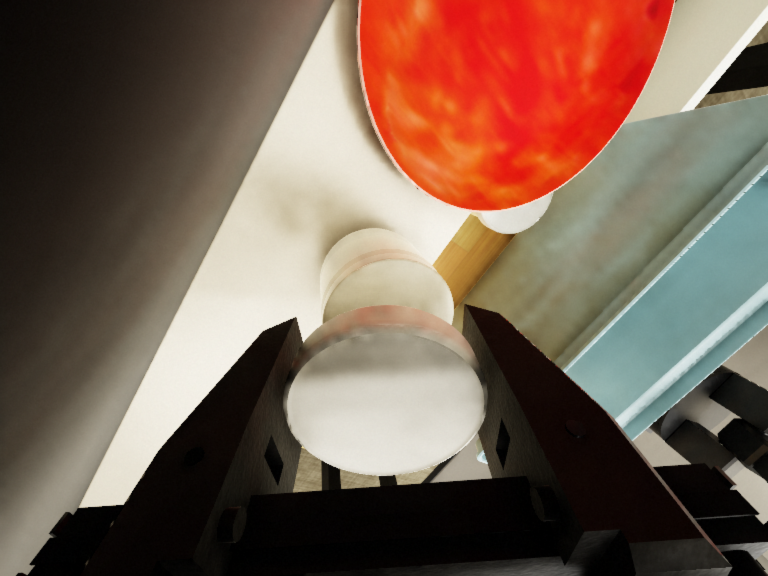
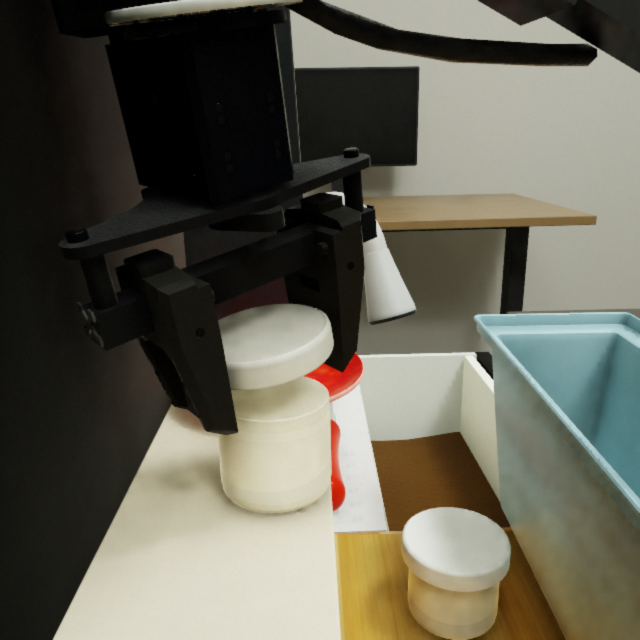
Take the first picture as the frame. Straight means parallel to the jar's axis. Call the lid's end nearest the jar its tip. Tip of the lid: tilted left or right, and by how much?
Right by 9.9°

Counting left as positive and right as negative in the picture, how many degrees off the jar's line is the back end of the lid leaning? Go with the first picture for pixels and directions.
9.9°

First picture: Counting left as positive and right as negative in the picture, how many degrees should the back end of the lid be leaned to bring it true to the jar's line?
-9.9°

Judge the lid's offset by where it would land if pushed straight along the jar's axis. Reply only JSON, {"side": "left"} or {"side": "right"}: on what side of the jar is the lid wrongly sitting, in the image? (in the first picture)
{"side": "left"}

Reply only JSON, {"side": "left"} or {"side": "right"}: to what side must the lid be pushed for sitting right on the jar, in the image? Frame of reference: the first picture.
{"side": "right"}

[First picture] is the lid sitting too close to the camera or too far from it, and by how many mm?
too far from the camera, 4 mm
